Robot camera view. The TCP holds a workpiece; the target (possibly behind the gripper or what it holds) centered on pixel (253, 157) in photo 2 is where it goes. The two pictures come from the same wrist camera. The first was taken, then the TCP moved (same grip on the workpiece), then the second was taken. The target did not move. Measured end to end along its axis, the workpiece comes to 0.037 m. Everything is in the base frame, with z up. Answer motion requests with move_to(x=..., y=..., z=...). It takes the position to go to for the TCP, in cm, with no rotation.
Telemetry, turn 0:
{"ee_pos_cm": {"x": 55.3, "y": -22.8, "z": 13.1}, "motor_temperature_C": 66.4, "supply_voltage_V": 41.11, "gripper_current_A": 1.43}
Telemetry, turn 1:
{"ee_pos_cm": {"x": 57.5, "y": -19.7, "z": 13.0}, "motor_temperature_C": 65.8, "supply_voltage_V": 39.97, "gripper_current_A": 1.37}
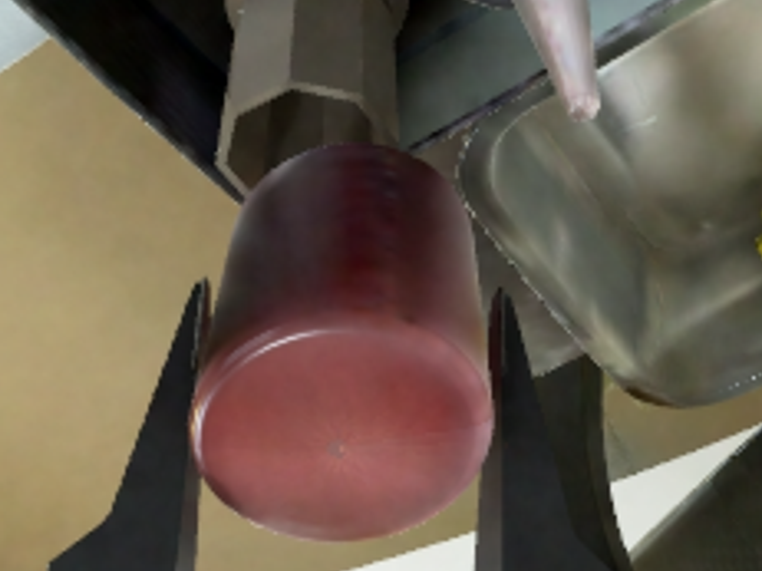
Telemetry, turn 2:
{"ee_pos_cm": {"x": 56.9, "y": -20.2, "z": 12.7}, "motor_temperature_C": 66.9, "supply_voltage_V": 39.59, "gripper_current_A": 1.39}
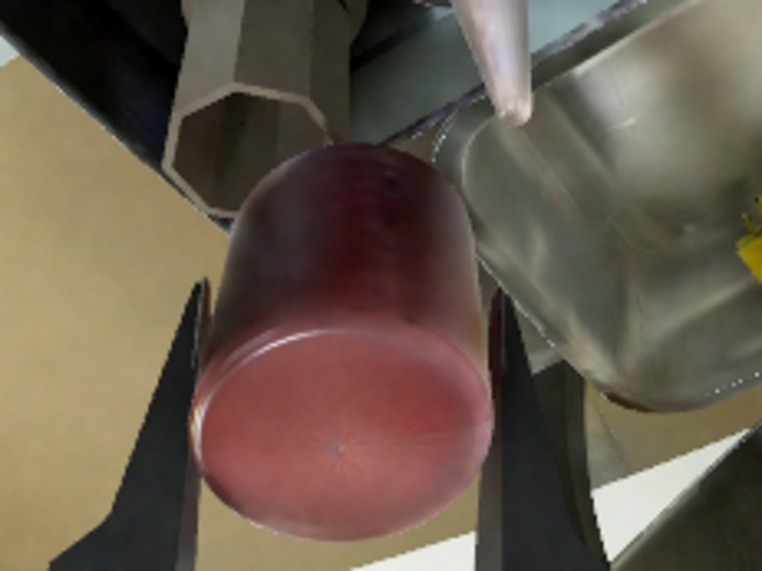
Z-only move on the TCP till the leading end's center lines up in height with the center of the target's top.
move_to(x=56.9, y=-20.2, z=10.9)
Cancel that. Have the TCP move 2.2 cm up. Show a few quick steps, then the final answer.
Now at {"x": 56.9, "y": -20.2, "z": 12.7}
Move by {"x": 0.0, "y": 0.0, "z": 2.2}
x: 56.9 + 0.0 = 56.9
y: -20.2 + 0.0 = -20.2
z: 12.7 + 2.2 = 14.9
Answer: move_to(x=56.9, y=-20.2, z=14.9)
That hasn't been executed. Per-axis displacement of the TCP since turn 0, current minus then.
{"x": 1.6, "y": 2.6, "z": -0.4}
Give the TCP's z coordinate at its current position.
12.7 cm
